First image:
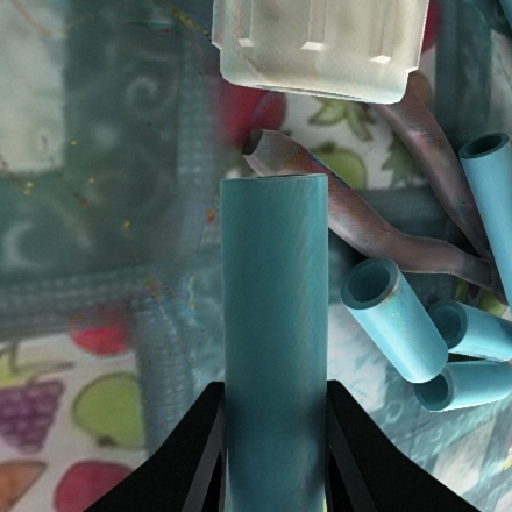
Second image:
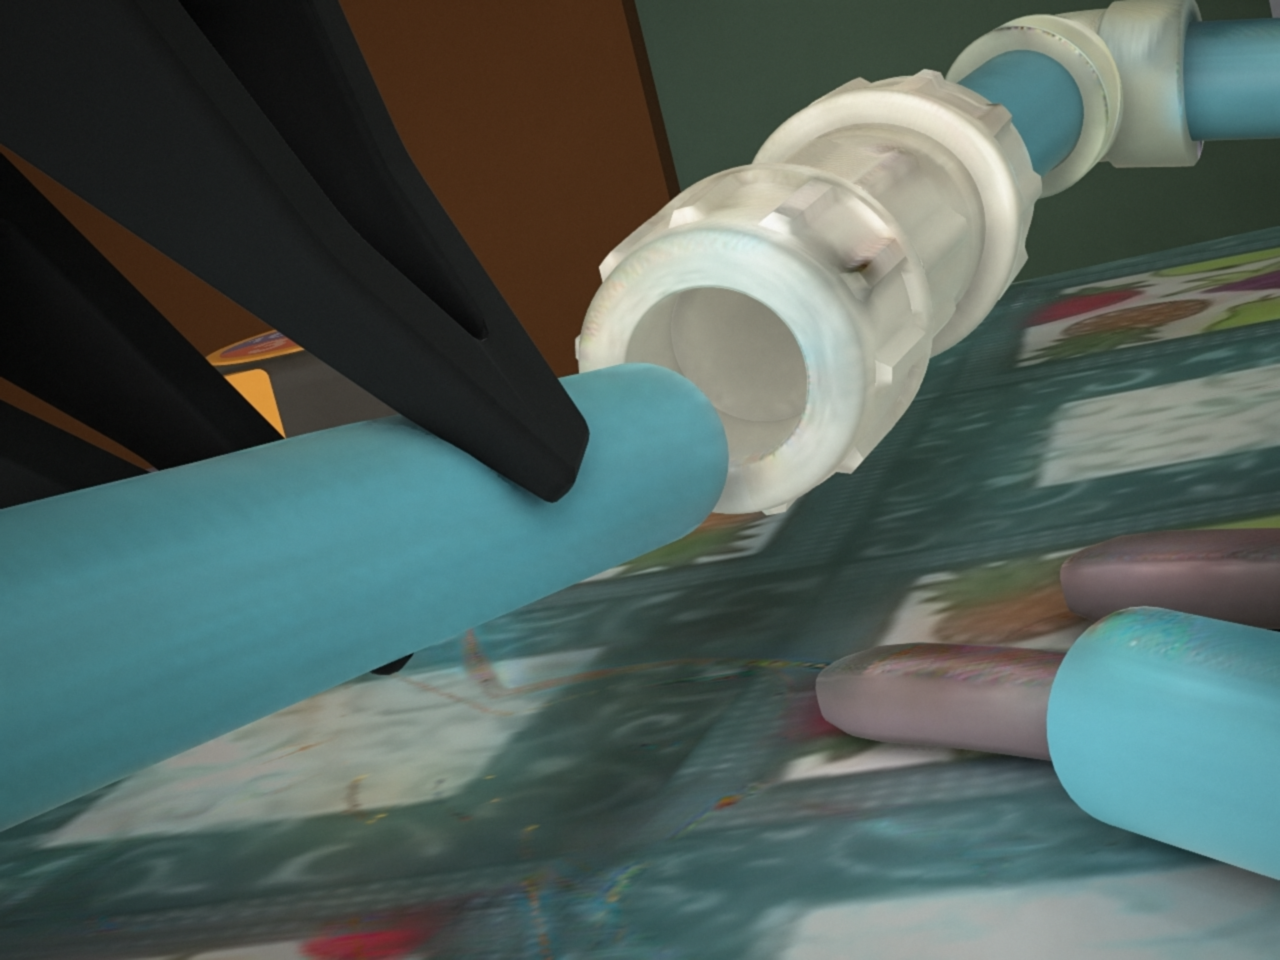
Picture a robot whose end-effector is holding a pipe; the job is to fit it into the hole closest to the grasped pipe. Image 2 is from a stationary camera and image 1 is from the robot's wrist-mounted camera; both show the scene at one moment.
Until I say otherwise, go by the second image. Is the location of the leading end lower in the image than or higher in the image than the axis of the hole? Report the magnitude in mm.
Lower, 4.4 mm
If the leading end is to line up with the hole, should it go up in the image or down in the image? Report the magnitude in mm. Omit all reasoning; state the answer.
Up, 4.4 mm
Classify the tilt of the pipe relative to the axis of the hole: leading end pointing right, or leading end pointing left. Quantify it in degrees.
Right, 2°
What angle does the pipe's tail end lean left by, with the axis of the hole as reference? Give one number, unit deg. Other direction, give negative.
+2
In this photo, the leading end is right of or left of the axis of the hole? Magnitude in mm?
Left, 3.2 mm
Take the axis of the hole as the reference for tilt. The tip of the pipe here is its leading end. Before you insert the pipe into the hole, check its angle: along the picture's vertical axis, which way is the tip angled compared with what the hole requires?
Down
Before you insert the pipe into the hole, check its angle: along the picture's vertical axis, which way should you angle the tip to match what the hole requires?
Up
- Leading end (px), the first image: [273, 173]
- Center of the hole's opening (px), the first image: [311, 92]
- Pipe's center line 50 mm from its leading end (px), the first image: [275, 413]
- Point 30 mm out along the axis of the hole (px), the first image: [292, 243]
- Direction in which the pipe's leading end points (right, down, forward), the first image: [-0.01, -1.00, -0.08]
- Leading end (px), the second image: [641, 454]
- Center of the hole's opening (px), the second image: [714, 378]
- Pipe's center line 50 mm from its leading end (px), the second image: [456, 516]
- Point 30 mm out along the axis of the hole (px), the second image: [627, 457]
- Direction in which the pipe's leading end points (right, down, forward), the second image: [0.35, -0.13, 0.93]
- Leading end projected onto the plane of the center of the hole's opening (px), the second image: [688, 410]
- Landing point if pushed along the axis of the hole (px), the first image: [283, 88]
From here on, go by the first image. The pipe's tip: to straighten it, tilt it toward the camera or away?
Toward, by 8°.
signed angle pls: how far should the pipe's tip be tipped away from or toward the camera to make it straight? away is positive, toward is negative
-8°
